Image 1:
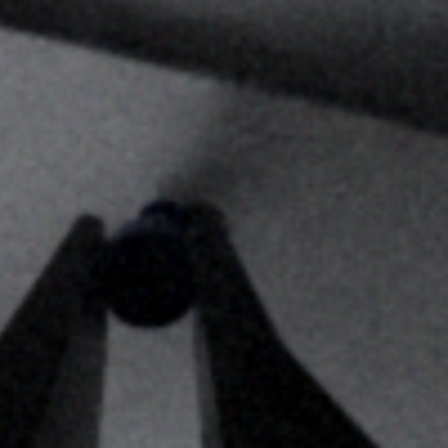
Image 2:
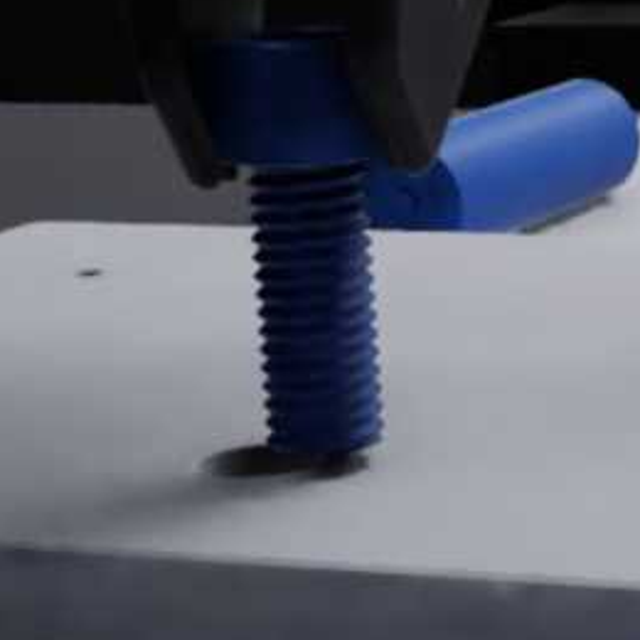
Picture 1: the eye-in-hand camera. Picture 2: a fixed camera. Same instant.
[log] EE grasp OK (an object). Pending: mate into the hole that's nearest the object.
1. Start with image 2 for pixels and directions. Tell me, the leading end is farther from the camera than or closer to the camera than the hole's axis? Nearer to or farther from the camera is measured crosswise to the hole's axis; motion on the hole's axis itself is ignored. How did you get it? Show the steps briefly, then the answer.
Image 2: leading end at (326,442), hole at (260,459)
Image 1: leading end at (163,225), hole at (199,233)
Let g be the gap along the axis, d the offset away from image 2's camera, and s the offset to the right in image 2
s ≈ 4.5 mm
In image 2 it looks 0.8 mm out along the axis: 0.97 g + 0.24 d = 0.8
In image 1 it looks -0.5 mm out along the axis: 0.23 g + 0.89 d + 0.39 s = -0.5
Solving: g = 1.6 mm, d = -2.9 mm
Answer: Closer

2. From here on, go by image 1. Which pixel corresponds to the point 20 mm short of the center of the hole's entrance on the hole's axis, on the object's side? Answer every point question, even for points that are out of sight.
(194,269)

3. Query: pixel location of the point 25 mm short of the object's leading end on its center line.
(149,273)

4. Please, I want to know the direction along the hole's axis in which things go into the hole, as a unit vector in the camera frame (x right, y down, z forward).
[0.09, -0.22, 0.97]

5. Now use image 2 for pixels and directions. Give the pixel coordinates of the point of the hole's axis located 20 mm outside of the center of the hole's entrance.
(237,177)

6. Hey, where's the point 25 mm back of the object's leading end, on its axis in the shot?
(300,84)

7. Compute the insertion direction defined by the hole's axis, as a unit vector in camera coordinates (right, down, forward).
[0.04, 0.98, 0.21]

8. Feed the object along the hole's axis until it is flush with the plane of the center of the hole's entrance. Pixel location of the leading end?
(327,463)

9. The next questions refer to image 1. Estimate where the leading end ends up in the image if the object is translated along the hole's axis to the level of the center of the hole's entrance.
(163,223)

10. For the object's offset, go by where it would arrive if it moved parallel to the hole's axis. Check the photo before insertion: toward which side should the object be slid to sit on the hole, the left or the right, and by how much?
The right, 5.2 mm
